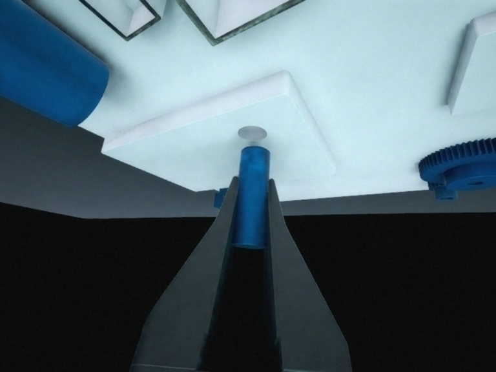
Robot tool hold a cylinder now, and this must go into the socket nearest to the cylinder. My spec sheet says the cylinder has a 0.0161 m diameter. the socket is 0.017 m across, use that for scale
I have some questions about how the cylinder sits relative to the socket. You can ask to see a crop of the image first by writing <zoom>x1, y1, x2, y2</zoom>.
<zoom>170, 80, 370, 280</zoom>
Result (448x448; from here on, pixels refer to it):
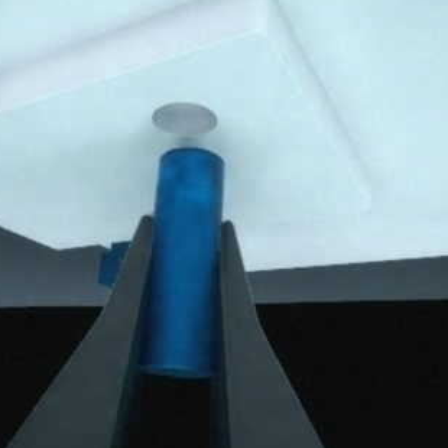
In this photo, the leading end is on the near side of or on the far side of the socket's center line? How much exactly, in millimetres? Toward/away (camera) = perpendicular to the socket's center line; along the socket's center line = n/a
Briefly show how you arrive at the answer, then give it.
Leading end at (192, 162), socket at (184, 120)
Gap along the axis ≈ 15.6 mm
Pushed straight in, it lands at (195, 106)
Its miss has a component of 15.0 px to the near side
Scale that way ≈ 2.06 px/mm
Offset = 15.0 / 2.06 = 7.3 mm
Answer: 7.3 mm to the near side
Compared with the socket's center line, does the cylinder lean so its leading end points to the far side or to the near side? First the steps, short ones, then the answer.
If it were straight, the cylinder would be seen about 64° from end-on
It's seen about 61° from end-on
Its tail end leans 64 - 61 = 3° to the near side, so its leading end points to the far side
Answer: Far side
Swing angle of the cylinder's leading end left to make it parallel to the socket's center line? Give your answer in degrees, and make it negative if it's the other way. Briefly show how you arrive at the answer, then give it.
Leading end at (192, 162)
30 mm back along its center line: (183, 282)
If it were straight, that would be at (184, 284)
The difference has a component of 1.5 px left
At about 4.49 px/mm, that's 1.5 / 4.49 = 0.3 mm
Its tail end leans asin(0.3 / 30) = 1° that way, so its leading end points right
Answer: 1
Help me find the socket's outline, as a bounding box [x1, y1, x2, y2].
[152, 102, 217, 136]
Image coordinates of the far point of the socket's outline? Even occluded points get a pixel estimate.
(183, 136)
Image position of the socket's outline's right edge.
(217, 122)
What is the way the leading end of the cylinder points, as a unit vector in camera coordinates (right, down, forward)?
[0.08, -0.93, 0.35]
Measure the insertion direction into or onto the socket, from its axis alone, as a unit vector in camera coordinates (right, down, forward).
[0.07, -0.95, 0.31]
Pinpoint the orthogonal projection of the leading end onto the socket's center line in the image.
(181, 174)
